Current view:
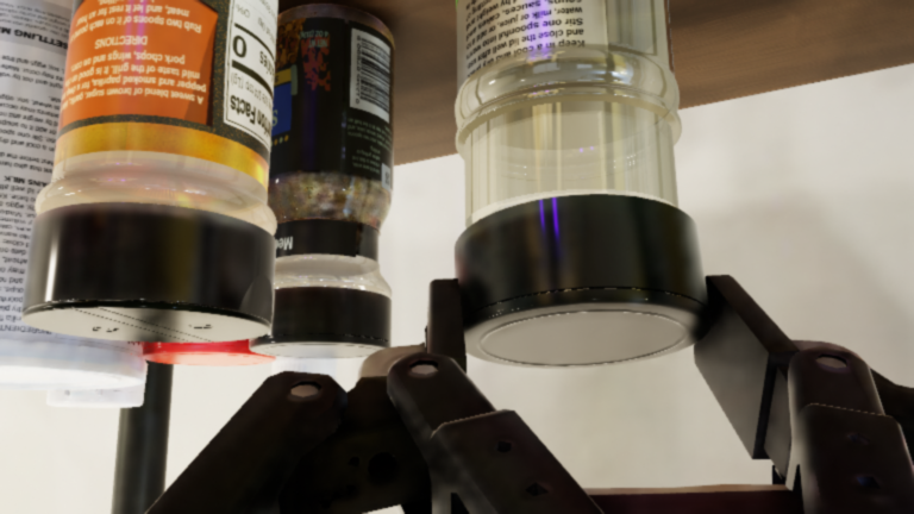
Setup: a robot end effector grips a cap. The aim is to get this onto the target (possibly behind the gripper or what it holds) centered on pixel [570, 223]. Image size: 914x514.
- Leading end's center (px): (573, 246)
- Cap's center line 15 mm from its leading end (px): (578, 309)
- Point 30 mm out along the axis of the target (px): (576, 348)
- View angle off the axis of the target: 74°
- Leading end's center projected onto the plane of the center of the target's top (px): (572, 212)
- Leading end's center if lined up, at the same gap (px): (571, 256)
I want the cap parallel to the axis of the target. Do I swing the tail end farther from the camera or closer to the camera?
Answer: Farther
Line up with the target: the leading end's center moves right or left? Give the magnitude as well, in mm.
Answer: 0.5 mm left
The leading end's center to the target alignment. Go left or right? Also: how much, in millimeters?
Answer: 0.5 mm left
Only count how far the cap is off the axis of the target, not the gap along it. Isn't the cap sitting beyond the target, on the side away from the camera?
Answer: No
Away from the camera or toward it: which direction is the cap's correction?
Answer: Away from the camera.
